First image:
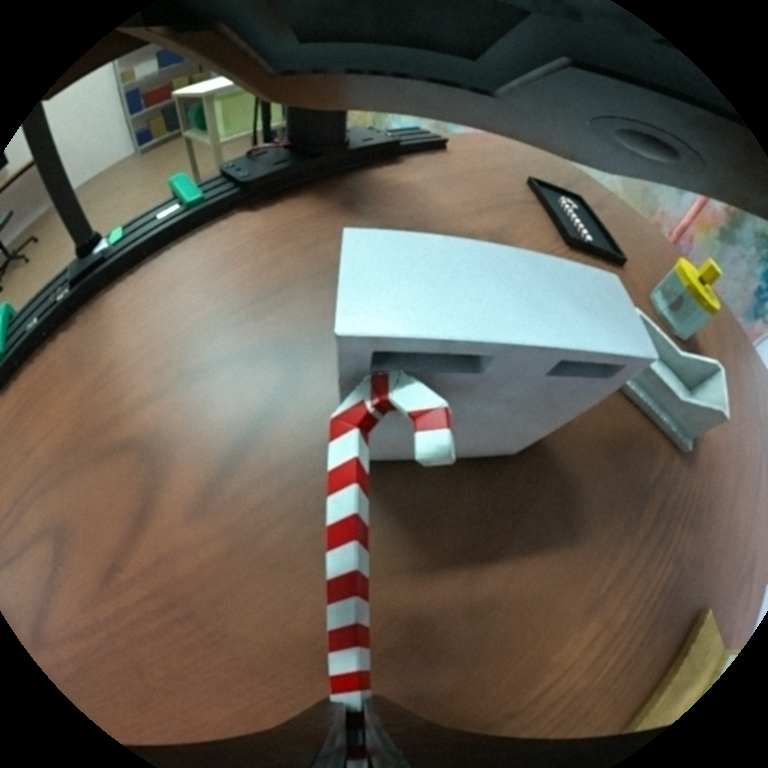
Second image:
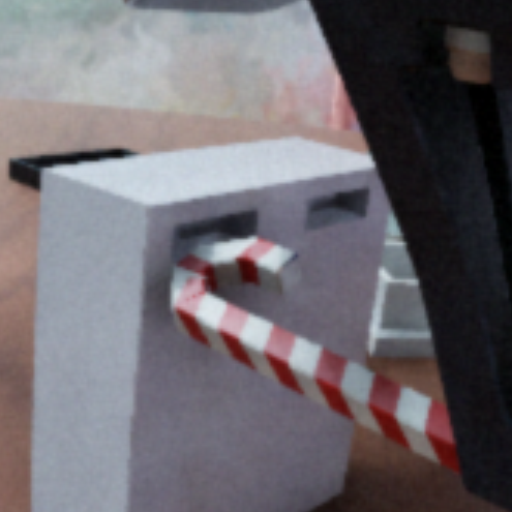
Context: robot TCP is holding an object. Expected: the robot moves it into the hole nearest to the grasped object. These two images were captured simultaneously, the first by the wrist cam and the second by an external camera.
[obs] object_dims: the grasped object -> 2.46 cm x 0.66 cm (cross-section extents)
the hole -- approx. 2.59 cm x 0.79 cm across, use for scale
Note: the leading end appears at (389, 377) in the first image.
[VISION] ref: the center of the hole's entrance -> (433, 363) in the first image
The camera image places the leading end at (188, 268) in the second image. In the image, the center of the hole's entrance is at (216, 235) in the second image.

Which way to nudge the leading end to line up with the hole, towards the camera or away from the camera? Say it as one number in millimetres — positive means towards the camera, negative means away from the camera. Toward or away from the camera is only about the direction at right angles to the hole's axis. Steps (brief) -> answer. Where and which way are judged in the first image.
The first image: leading end at (389, 377), hole at (433, 363)
The second image: leading end at (188, 268), hole at (216, 235)
Let g be the gap along the axis, d the offset away from the first image's camera, and s the offset to the right in the first image
s ≈ -9.6 mm
In the first image it looks 2.0 mm out along the axis: 0.87 g + 0.5 d + 0.04 s = 2.0
In the second image it looks 8.1 mm across the axis (down is positive): 0.83 d - 0.56 s = 8.1
Solving: g = 0.9 mm, d = 3.3 mm
=> 3.3
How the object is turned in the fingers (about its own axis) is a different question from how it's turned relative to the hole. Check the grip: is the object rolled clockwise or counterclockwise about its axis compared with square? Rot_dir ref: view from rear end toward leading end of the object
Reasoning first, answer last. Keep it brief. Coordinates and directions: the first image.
Across its leading end, its midline runs from (366, 381) to (413, 374)
Square in the fingers, that would run from (364, 377) to (413, 378)
So it's rolled about 25° counterclockwise
=> Counterclockwise
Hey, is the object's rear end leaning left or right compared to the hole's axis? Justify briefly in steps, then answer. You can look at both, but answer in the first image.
Leading end at (389, 377)
50 mm back along its center line: (392, 620)
If it were straight, that would be at (399, 623)
The difference has a component of 8.4 px left
At about 5.42 px/mm, that's 8.4 / 5.42 = 1.5 mm
Its rear end leans asin(1.5 / 50) = 2° that way, so its leading end points right
=> Left
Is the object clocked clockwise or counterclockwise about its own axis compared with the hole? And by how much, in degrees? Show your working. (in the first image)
Across its leading end, its midline runs from (366, 381) to (413, 374)
Matched to the hole, that would run from (364, 377) to (413, 378)
So it's rolled about 25° counterclockwise
=> Counterclockwise, 25°
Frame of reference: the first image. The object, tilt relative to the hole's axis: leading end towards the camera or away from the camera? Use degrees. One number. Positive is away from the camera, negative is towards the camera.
-2
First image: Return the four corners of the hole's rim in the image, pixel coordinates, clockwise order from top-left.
(372, 350), (496, 355), (482, 373), (369, 370)
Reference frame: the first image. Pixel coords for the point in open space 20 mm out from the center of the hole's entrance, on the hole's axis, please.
(444, 458)
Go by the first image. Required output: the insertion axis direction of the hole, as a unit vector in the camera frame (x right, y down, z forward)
[-0.03, -0.89, 0.45]
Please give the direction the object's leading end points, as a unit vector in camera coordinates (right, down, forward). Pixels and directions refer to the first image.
[-0.01, -0.91, 0.42]
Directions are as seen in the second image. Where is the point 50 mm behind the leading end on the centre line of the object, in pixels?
(396, 364)
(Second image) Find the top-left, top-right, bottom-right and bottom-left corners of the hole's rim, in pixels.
(173, 225), (259, 208), (255, 243), (170, 264)
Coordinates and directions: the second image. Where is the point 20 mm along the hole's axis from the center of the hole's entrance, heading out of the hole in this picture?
(293, 262)
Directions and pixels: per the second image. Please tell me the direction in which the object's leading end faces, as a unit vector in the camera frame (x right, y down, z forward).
[-0.71, -0.32, 0.62]
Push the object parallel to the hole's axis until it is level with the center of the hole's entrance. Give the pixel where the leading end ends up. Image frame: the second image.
(184, 267)
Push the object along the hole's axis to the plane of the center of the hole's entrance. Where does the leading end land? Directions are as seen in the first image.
(388, 374)
